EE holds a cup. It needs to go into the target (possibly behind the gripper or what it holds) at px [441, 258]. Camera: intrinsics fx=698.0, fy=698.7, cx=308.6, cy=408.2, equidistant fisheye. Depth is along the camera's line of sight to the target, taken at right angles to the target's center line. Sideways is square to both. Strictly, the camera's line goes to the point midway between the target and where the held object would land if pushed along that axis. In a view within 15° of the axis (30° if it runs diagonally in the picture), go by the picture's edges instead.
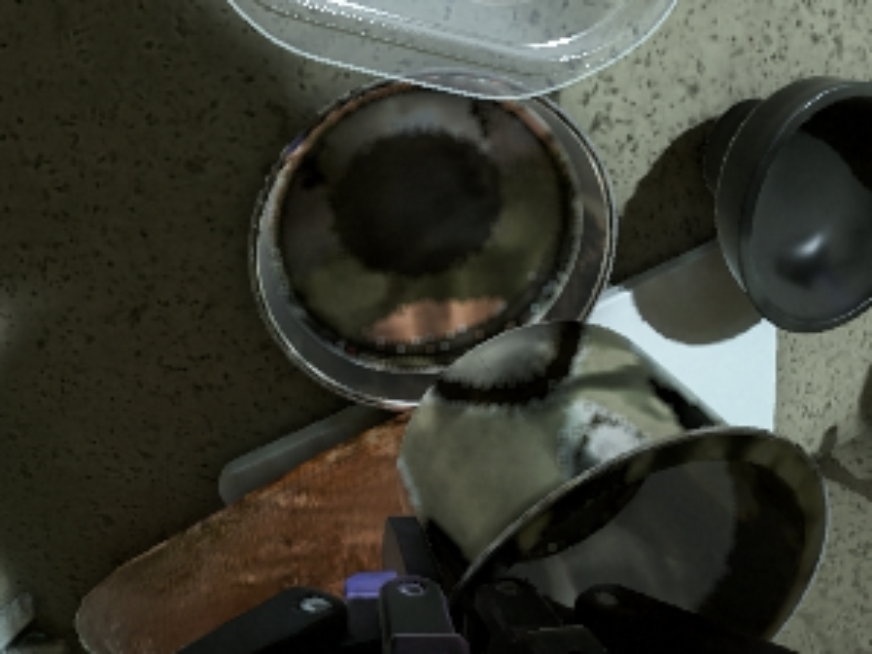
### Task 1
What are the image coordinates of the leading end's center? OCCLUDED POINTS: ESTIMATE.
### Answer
(536, 450)
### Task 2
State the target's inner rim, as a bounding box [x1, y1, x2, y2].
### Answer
[256, 78, 609, 405]
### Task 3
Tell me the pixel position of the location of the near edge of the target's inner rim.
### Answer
(355, 99)
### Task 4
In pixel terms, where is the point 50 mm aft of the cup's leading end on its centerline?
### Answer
(602, 557)
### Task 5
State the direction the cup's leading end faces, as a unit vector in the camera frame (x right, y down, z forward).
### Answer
[-0.07, -0.48, 0.88]
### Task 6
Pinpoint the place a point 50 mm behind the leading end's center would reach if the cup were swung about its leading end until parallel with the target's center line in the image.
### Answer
(591, 579)
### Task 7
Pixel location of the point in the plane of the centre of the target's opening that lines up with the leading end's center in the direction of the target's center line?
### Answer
(480, 330)
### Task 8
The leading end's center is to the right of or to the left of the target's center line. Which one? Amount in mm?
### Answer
Right, 1.2 mm
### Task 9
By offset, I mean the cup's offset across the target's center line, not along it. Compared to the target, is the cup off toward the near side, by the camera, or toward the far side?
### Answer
Toward the far side, 34.9 mm.
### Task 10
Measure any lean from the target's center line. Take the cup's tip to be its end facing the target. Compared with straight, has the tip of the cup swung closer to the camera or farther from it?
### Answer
farther
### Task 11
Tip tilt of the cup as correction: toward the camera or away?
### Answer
As correction, the tip should be tilted 7° toward the camera.
